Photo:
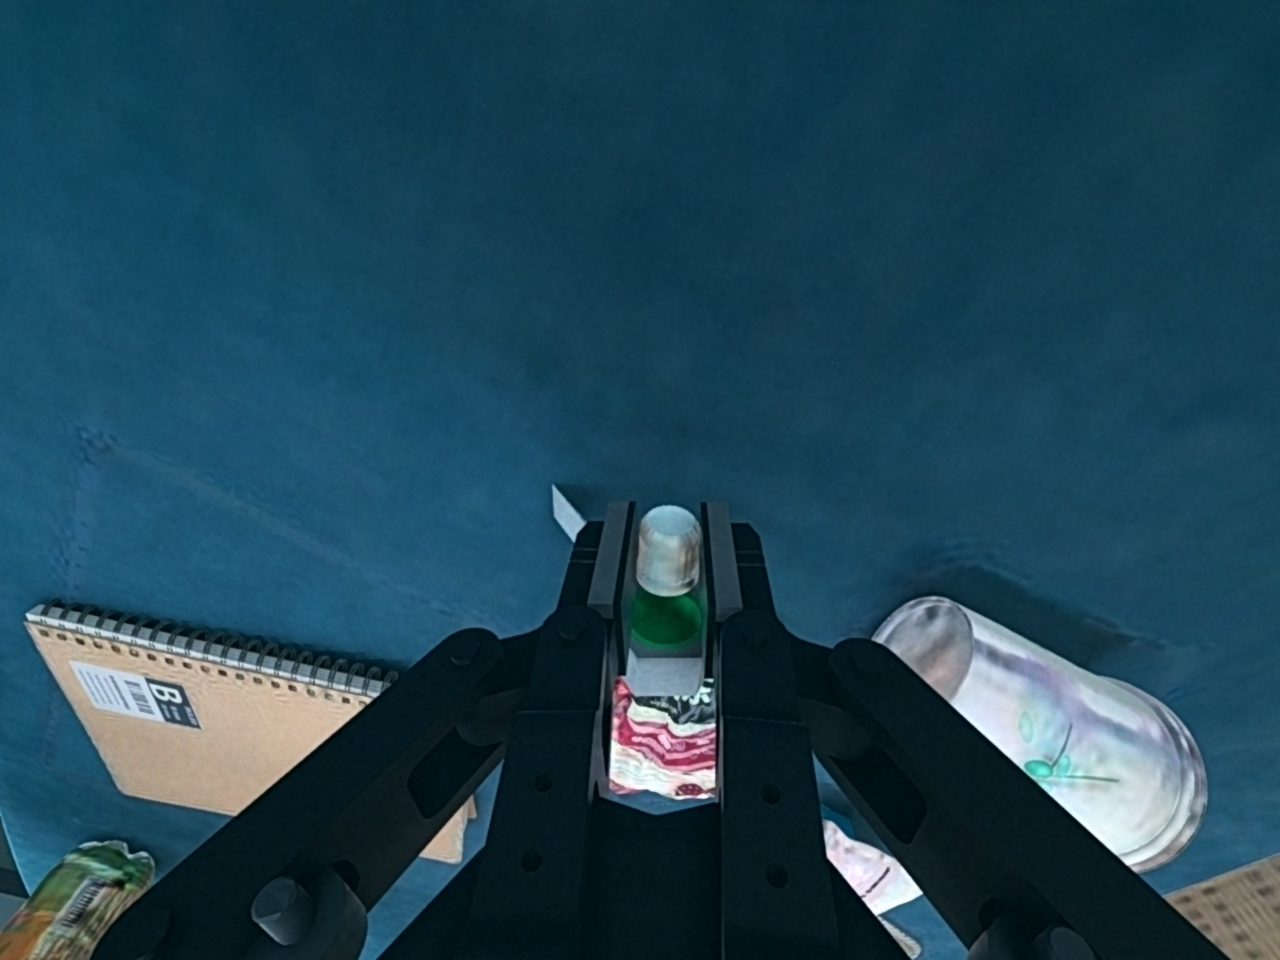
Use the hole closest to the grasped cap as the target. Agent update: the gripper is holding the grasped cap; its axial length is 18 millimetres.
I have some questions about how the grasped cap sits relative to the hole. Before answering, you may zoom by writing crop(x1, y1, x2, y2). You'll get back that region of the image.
crop(510, 470, 760, 720)
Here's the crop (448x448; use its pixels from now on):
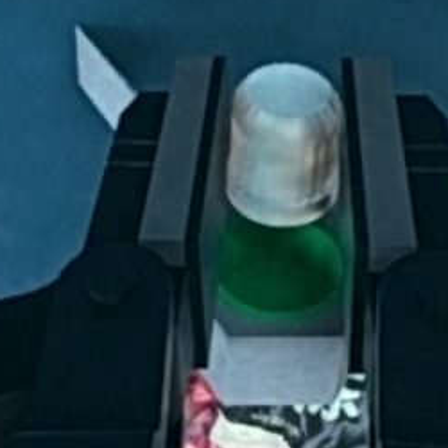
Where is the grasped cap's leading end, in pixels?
(282, 186)
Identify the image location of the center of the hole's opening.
(278, 261)
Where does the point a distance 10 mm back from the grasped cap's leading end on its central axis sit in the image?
(285, 133)
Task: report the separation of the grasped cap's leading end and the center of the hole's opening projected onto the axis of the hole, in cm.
1.76
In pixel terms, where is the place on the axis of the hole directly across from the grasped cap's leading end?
(286, 177)
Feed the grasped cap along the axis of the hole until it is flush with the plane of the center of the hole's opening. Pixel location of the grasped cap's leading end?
(274, 271)
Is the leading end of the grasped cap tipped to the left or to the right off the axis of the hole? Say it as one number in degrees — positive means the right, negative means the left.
1
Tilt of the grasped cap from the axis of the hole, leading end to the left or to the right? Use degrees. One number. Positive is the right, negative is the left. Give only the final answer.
1
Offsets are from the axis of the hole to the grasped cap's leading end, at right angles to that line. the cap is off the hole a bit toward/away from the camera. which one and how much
toward, 2.1 mm
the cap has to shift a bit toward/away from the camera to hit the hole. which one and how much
away, 2.1 mm
